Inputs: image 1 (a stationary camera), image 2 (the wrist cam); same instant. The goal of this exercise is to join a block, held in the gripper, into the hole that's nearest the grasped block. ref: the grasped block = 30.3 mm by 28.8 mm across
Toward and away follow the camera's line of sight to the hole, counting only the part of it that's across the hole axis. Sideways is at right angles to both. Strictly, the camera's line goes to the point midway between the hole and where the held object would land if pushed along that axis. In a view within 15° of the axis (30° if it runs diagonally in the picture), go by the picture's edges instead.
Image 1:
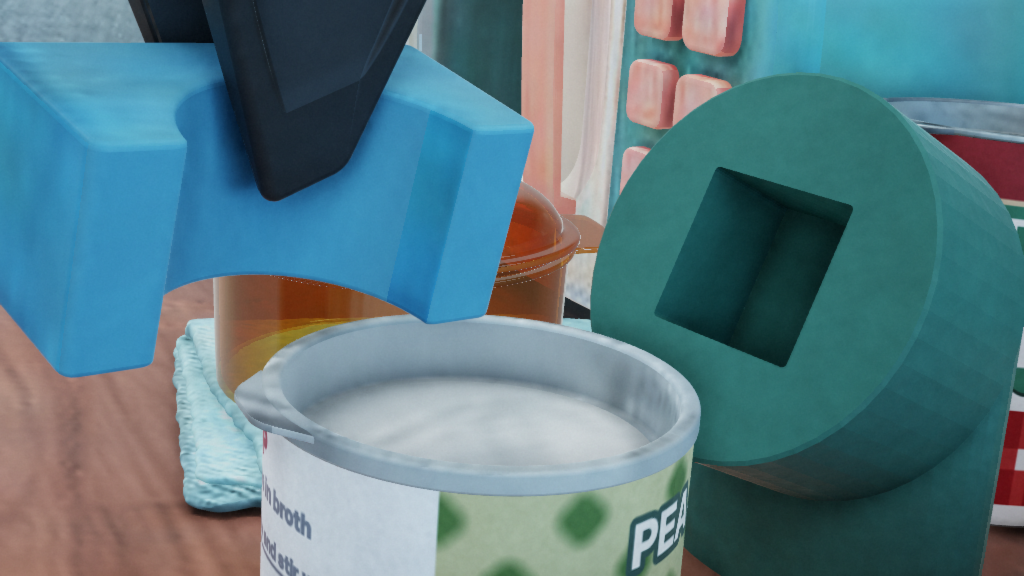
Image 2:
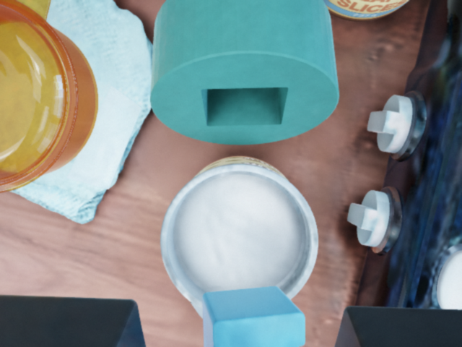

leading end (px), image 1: [449, 177]
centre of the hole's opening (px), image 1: [749, 262]
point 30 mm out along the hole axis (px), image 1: [646, 207]
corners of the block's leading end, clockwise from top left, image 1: [410, 42], [541, 125], [490, 318], [370, 222]
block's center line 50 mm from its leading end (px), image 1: [120, 200]
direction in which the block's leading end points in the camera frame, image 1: [0.76, -0.10, 0.65]
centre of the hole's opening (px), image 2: [244, 108]
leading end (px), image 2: [249, 301]
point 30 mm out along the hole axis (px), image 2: [246, 182]
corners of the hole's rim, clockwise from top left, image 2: [200, 89], [288, 87], [281, 124], [207, 126]
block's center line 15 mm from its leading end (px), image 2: [250, 343]
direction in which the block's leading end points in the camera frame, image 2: [-0.03, -1.00, -0.06]
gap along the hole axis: 70.6 mm
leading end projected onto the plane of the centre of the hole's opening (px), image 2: [244, 119]
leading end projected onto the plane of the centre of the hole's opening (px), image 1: [728, 314]

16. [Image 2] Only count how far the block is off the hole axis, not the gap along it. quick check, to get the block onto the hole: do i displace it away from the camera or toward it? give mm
toward the camera, 9.7 mm

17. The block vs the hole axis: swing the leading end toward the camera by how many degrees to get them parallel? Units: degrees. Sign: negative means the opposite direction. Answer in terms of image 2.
-23

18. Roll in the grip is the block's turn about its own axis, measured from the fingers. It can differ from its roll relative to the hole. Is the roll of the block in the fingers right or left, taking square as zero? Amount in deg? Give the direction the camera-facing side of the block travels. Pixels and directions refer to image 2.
right, 12°

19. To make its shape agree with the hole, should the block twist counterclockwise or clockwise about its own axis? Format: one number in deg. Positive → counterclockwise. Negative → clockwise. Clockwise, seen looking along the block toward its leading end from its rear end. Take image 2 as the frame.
12
